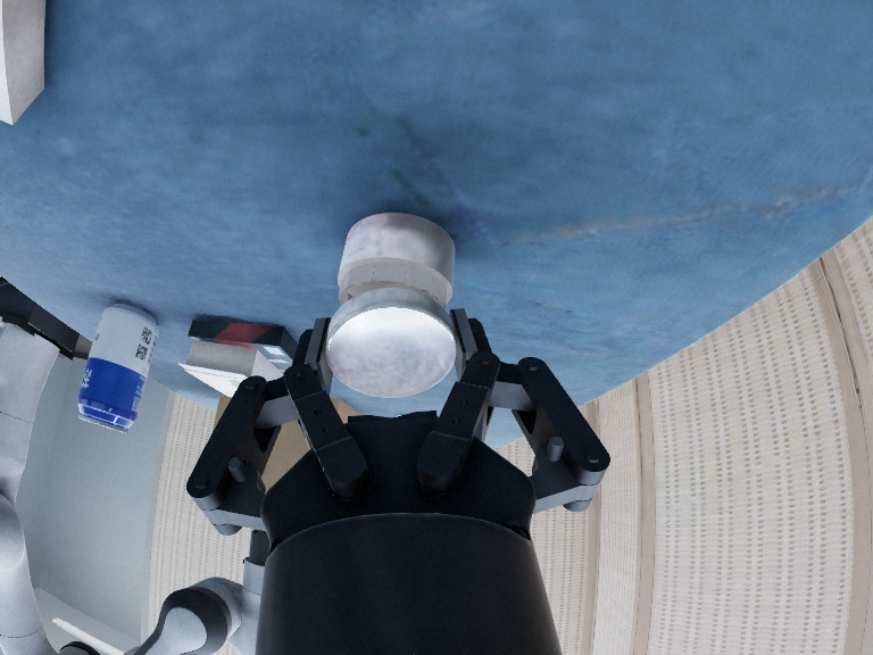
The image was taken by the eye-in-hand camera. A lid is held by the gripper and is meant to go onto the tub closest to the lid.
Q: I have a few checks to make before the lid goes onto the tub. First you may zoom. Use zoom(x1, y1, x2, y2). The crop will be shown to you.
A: zoom(300, 220, 490, 410)
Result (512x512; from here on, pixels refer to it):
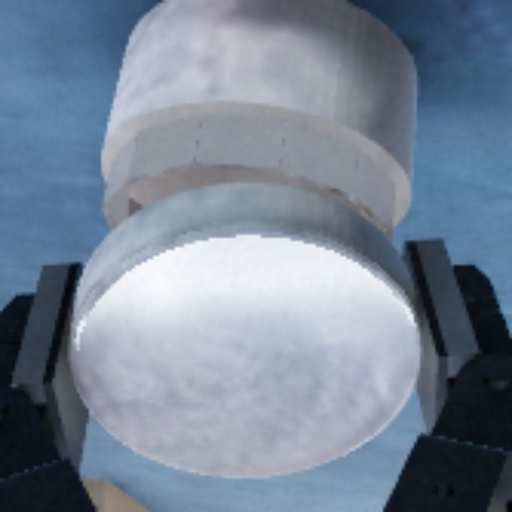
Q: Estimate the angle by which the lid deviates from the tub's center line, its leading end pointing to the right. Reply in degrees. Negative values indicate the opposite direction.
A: -6.0
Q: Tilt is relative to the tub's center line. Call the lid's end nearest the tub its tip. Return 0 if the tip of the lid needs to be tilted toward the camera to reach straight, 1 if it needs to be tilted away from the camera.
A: 0
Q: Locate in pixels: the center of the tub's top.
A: [247, 235]
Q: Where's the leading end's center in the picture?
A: [245, 316]
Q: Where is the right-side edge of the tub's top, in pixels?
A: [393, 255]
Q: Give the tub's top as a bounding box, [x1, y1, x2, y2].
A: [102, 164, 393, 293]
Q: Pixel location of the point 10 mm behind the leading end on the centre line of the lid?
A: [246, 357]
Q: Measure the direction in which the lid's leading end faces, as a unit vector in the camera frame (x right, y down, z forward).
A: [-0.10, -0.66, 0.75]
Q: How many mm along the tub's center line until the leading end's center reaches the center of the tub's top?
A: 15.2 mm
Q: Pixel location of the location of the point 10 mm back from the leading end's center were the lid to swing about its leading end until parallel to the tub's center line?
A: [238, 371]
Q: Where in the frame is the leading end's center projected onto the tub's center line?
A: [237, 315]
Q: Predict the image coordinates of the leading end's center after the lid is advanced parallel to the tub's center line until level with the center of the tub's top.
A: [256, 237]
